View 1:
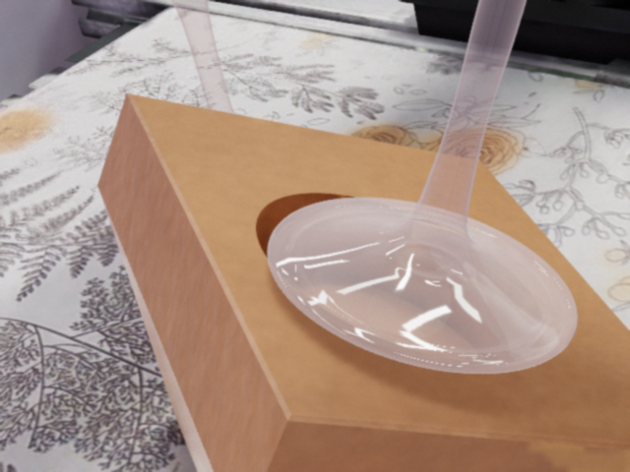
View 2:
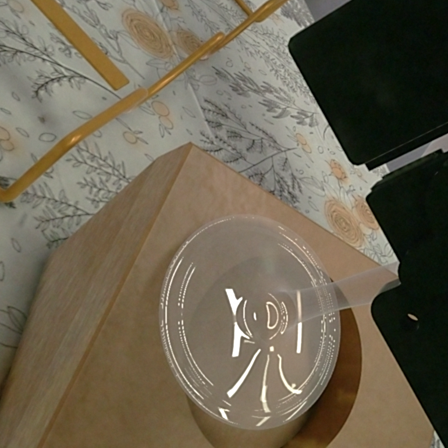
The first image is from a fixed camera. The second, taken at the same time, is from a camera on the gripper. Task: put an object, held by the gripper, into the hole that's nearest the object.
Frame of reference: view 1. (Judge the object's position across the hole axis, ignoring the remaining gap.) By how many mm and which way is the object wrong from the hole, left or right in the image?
5.2 mm right
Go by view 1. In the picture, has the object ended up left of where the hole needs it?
No
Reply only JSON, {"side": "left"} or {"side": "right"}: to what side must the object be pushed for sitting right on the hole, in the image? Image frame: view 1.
{"side": "left"}
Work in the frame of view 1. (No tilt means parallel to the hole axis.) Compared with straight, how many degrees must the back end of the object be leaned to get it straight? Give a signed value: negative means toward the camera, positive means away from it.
+5°
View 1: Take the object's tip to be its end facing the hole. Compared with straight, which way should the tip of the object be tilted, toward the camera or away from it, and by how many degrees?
Toward the camera, 5°
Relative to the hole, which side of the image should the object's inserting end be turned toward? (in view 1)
Left
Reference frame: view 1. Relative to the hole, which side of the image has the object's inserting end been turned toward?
Right
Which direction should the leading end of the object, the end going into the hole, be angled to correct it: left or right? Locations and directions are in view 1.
left
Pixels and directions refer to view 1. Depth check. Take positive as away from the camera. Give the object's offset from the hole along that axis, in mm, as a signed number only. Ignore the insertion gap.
-19.4
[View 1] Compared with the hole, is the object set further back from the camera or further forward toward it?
Further forward
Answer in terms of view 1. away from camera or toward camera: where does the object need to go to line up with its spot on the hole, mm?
away from camera, 19.4 mm
